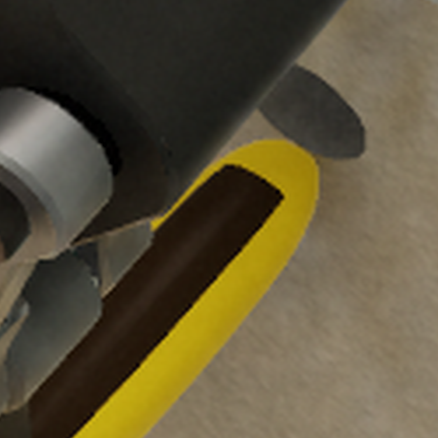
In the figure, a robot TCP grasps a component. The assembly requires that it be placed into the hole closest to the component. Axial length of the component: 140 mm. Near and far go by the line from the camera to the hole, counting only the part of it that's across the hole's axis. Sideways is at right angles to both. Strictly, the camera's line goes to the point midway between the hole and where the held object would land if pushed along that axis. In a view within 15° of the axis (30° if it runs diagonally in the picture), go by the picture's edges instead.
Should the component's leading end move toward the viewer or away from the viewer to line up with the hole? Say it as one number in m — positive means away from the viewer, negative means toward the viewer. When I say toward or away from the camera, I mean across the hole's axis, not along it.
-0.0046
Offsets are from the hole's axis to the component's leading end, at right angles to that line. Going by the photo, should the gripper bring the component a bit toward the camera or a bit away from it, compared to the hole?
A bit toward the camera, 4.6 mm.
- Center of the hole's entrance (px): (303, 108)
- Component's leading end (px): (297, 154)
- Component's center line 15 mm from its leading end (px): (189, 277)
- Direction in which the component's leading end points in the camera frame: [0.60, -0.66, 0.45]
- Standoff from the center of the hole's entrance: 0.0009 m
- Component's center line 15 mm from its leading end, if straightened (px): (191, 275)
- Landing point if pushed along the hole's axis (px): (303, 147)
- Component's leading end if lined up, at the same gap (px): (297, 115)
